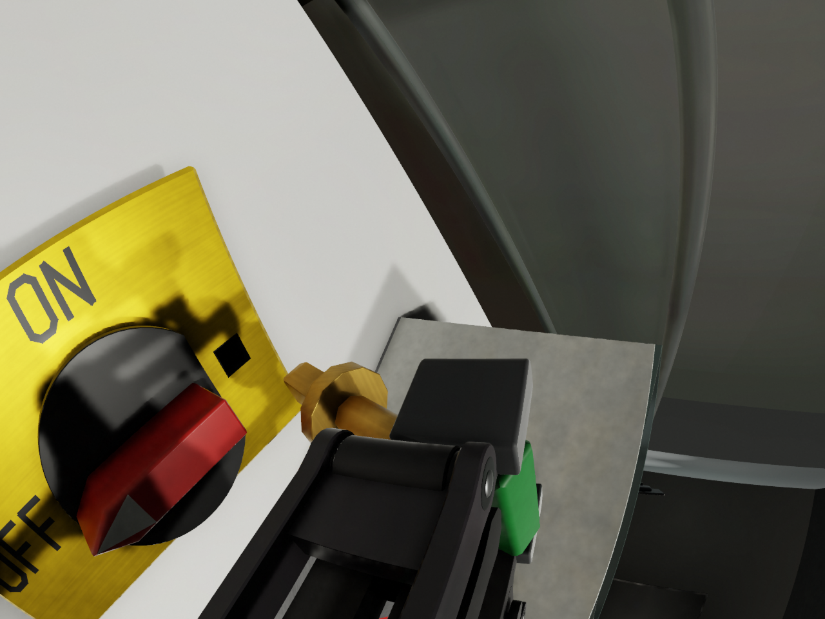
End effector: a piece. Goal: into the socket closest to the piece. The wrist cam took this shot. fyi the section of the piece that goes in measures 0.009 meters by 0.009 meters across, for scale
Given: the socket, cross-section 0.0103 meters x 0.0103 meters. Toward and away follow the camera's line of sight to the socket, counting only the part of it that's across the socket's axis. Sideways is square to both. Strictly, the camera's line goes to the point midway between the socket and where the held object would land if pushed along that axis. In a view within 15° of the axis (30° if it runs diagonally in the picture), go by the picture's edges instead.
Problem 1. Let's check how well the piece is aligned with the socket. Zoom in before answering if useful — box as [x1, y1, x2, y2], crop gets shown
[120, 270, 390, 540]
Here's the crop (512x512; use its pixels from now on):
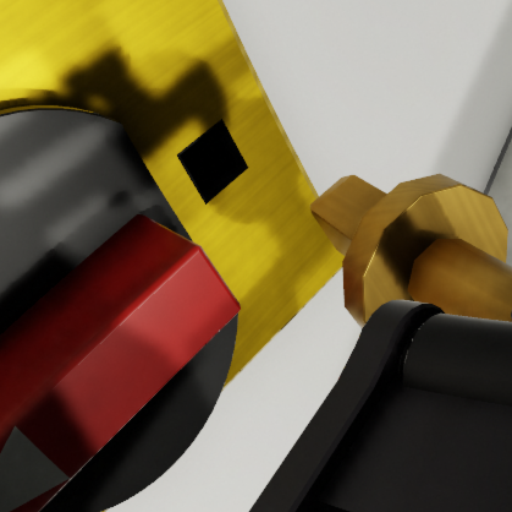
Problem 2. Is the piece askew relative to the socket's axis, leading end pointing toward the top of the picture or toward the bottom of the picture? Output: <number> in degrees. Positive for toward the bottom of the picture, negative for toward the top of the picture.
-10
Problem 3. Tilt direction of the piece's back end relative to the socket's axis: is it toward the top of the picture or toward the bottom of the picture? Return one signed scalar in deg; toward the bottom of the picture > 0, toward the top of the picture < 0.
10
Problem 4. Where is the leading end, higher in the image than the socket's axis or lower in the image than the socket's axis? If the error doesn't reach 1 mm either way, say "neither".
neither
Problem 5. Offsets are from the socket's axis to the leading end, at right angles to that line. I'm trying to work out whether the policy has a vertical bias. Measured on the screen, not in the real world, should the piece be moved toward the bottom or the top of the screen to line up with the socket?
Top
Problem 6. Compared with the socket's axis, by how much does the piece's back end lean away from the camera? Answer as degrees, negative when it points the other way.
-5
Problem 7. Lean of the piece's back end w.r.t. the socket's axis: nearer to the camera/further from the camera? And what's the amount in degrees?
5° nearer
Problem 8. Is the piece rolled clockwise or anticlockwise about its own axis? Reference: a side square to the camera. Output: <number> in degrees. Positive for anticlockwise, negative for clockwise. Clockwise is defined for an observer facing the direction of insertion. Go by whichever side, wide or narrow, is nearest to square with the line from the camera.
-19
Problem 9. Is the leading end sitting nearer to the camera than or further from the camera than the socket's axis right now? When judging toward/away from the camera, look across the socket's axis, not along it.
further
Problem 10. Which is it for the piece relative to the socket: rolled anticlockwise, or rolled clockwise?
anticlockwise
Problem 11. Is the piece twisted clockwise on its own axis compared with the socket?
no
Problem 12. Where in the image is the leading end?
[335, 206]
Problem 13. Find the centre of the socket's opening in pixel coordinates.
[213, 161]
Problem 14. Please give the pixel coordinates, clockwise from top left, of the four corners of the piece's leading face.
[304, 204], [342, 171], [364, 207], [328, 240]
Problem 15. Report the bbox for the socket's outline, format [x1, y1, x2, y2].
[180, 122, 245, 200]
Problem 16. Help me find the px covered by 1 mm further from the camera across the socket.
4.4
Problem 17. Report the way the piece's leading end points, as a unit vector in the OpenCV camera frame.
[-0.72, -0.20, 0.67]
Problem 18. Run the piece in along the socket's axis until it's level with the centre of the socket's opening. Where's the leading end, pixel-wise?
[220, 167]
